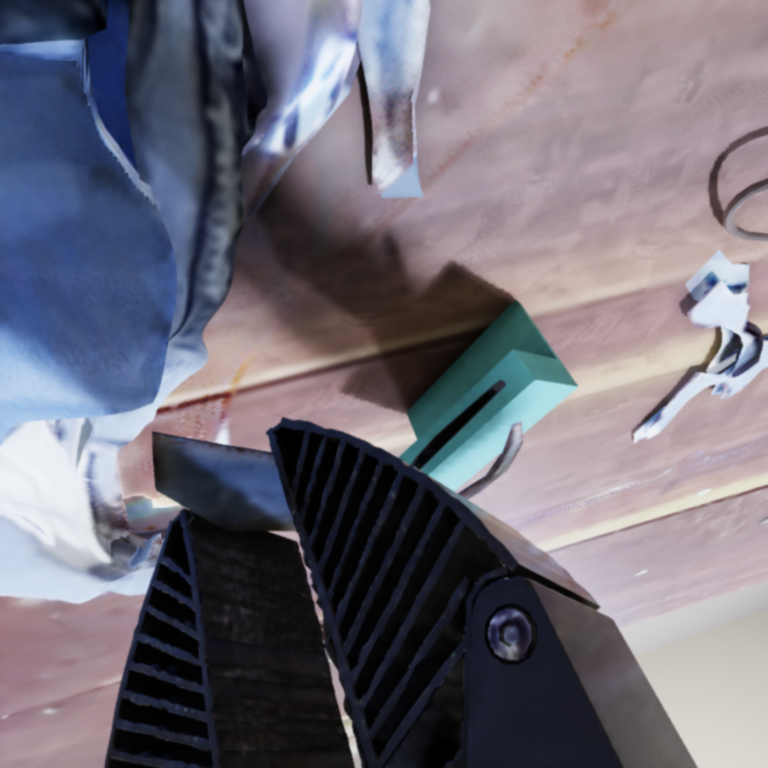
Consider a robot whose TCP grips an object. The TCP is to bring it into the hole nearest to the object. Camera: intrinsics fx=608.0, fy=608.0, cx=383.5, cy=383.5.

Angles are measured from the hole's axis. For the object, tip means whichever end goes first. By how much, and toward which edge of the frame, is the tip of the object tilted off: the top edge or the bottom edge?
5° toward the bottom edge
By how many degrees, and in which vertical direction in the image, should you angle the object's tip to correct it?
5° up
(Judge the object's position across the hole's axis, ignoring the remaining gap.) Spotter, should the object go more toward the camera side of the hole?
No
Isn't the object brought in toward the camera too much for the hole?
Yes
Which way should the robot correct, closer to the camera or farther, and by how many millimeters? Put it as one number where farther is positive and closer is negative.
+12.8 mm
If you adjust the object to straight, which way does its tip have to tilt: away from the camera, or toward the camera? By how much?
Toward the camera, 11 degrees
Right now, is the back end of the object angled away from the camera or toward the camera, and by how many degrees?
Toward the camera, 11 degrees
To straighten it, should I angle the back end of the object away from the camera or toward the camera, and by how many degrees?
Away from the camera, 11 degrees
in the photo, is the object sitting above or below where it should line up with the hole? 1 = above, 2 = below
2
